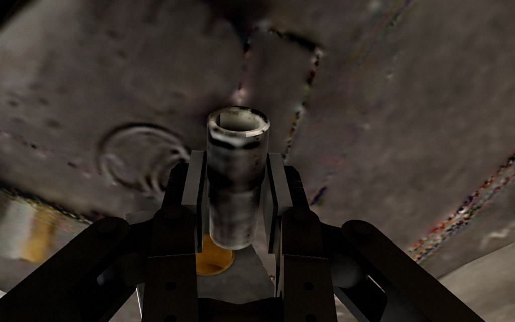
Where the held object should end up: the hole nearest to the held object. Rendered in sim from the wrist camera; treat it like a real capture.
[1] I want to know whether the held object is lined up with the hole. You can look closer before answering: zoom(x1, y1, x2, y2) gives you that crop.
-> zoom(130, 70, 370, 310)
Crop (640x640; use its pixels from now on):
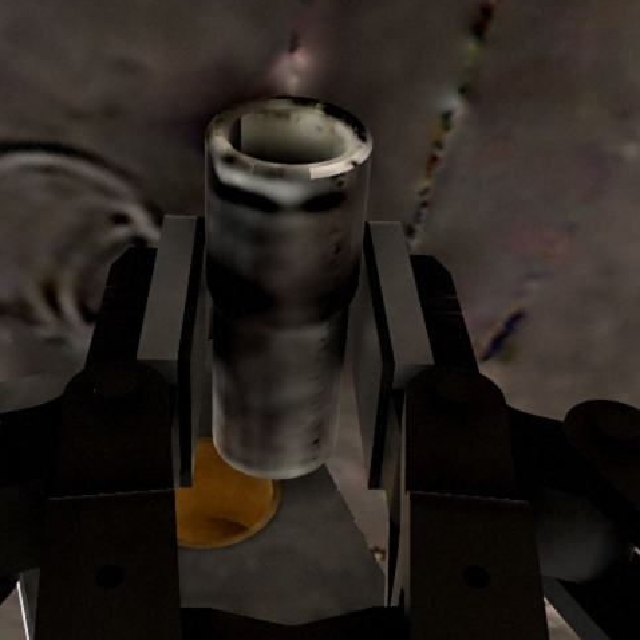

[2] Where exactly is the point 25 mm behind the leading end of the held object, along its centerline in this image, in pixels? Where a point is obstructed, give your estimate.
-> [280, 322]

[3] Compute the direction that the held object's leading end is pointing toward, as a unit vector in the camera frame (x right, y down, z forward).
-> [-0.07, 0.82, 0.56]

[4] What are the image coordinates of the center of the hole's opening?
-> [207, 489]

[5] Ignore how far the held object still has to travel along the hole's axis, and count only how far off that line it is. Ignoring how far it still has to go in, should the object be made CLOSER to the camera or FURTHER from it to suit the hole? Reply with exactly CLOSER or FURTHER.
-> CLOSER

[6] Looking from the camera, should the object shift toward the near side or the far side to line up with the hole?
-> Near side

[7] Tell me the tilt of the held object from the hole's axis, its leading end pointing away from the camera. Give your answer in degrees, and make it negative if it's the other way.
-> 1

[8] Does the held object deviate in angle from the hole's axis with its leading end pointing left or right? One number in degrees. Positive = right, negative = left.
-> 0

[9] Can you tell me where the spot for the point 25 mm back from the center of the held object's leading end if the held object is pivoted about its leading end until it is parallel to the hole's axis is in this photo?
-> [279, 319]

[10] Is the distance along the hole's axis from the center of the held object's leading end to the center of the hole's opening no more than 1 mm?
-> No

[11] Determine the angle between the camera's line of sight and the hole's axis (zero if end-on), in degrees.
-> 43

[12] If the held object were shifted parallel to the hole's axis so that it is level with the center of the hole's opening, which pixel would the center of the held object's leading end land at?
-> [273, 470]
